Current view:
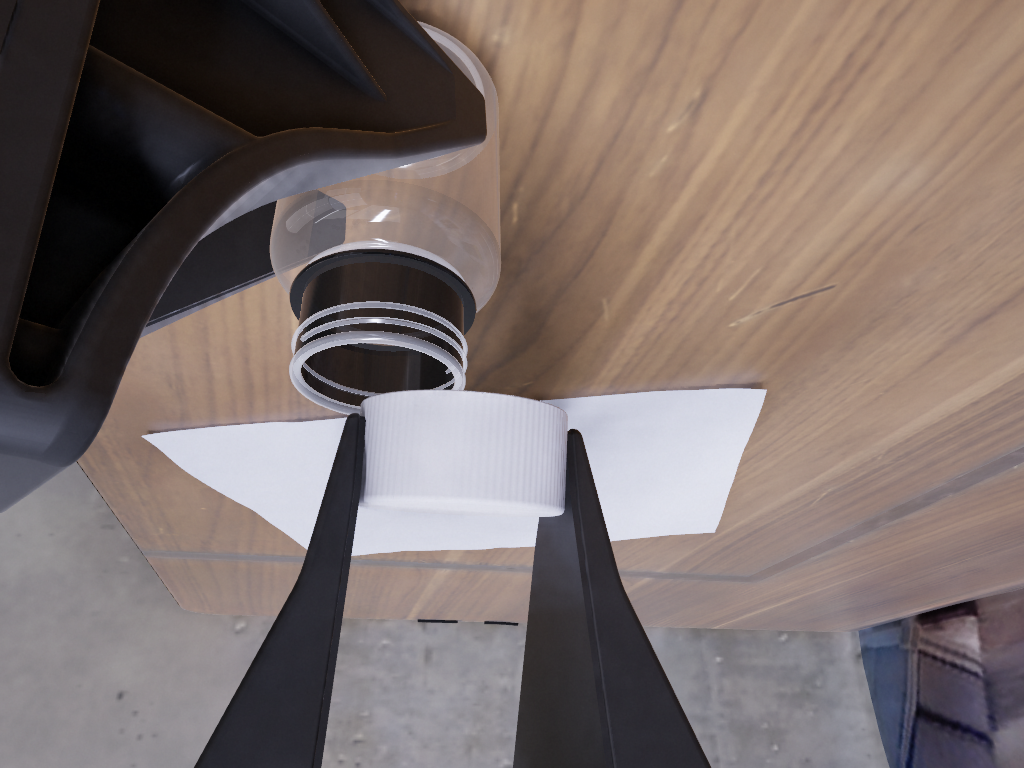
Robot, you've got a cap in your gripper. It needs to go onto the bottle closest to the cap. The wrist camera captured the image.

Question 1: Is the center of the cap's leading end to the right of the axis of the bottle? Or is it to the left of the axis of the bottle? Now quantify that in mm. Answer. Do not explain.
15.4 mm right
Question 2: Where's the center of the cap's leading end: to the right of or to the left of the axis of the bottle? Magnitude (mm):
15.4 mm right
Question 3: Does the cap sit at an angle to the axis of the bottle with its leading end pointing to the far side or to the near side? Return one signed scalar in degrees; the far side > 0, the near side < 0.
-16
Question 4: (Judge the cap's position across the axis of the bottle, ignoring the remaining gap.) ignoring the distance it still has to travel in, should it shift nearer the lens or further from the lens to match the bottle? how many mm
further from the lens, 6.0 mm
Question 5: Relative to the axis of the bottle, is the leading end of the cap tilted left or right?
right
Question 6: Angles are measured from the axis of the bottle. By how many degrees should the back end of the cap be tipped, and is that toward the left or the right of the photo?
2°, toward the right.
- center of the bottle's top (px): (378, 384)
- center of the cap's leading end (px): (461, 407)
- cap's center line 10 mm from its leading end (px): (458, 463)
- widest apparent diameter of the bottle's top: 179 px
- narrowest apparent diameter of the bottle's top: 83 px
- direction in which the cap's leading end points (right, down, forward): [0.05, -0.97, 0.23]
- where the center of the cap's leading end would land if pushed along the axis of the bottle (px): (462, 373)
